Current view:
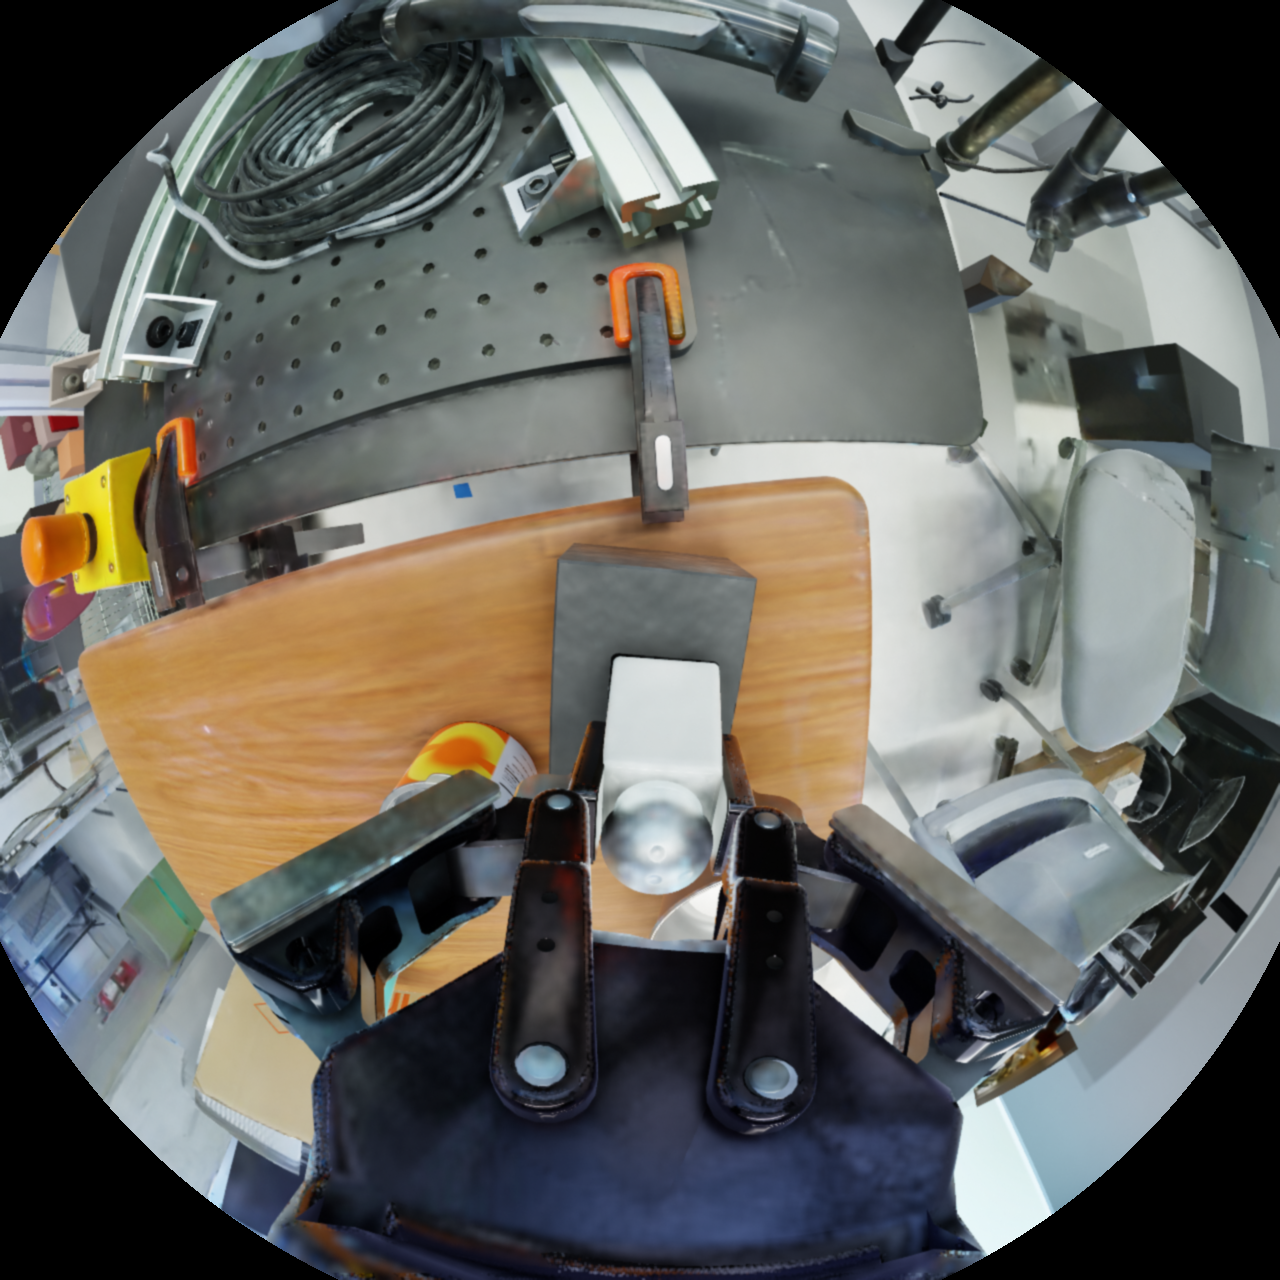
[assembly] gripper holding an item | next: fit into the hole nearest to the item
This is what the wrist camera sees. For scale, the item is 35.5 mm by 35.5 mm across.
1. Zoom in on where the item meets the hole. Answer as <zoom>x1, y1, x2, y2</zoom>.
<zoom>510, 500, 890, 880</zoom>
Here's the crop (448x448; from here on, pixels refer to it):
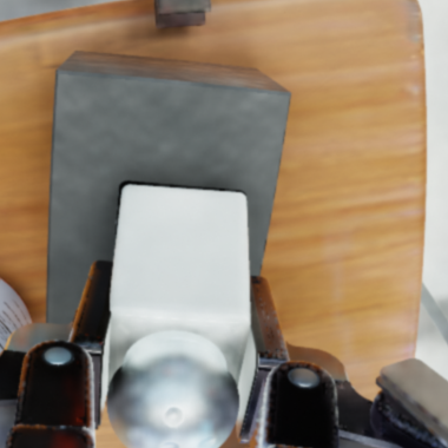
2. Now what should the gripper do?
Tilt the item's rear end 6° to the right and 3° toward the viewer, pivoting on its leading end. Roll it 3° clockwise, as seen from its rear end. Move the item 1 mm to the left and 2 mm away from the viewer. Then guide it straight in.
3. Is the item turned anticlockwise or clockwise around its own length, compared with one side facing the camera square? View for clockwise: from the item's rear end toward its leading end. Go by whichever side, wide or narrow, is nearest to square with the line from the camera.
clockwise
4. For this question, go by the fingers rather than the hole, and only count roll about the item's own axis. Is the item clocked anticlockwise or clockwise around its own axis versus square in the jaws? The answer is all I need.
anticlockwise
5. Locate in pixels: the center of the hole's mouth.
(177, 244)
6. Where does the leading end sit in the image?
(180, 241)
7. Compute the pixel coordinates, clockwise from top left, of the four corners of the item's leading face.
(122, 182), (247, 191), (232, 295), (119, 287)
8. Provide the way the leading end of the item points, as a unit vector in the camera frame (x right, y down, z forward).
[0.06, -0.36, 0.93]
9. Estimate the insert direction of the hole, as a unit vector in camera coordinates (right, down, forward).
[-0.03, -0.30, 0.95]
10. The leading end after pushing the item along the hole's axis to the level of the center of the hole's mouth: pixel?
(179, 236)
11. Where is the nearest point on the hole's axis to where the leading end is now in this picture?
(177, 249)
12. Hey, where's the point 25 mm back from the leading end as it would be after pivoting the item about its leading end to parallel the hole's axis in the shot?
(187, 282)
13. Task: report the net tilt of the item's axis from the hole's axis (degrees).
6
